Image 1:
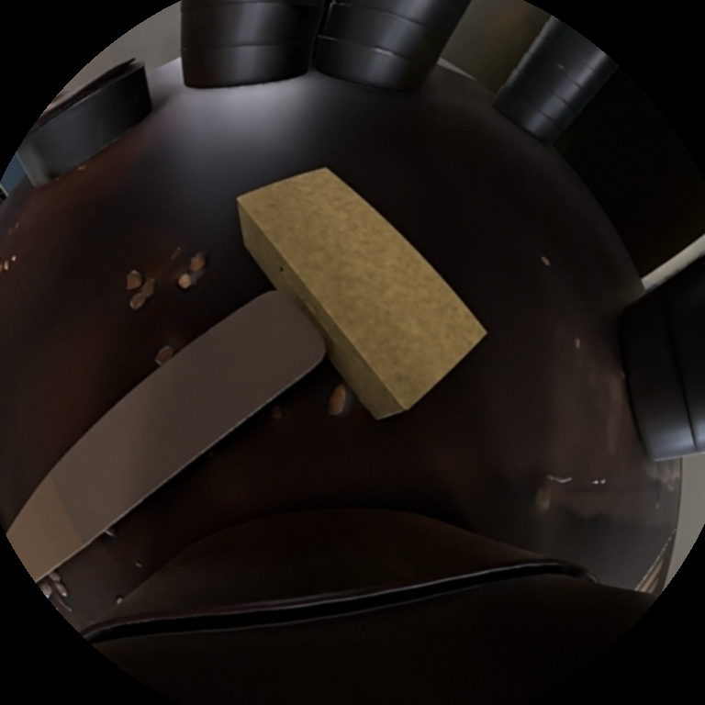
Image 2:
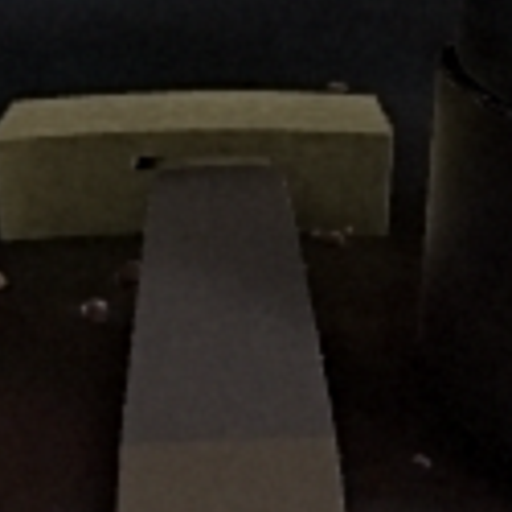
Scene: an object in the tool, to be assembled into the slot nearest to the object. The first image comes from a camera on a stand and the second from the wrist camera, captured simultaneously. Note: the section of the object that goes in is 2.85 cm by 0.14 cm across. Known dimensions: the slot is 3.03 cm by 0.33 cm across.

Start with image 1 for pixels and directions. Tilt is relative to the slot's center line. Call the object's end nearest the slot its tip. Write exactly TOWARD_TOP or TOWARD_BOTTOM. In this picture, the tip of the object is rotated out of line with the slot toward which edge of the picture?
TOWARD_TOP
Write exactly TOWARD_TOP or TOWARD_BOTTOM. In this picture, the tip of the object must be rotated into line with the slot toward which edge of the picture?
TOWARD_BOTTOM
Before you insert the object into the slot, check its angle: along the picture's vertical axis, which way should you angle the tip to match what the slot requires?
Down
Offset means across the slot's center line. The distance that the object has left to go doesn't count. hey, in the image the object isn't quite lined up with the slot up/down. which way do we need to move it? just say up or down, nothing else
up
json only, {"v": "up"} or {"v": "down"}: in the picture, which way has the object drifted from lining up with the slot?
{"v": "down"}
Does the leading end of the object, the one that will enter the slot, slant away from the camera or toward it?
toward
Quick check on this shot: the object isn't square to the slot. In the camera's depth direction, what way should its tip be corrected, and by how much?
Away from the camera, 2.9°
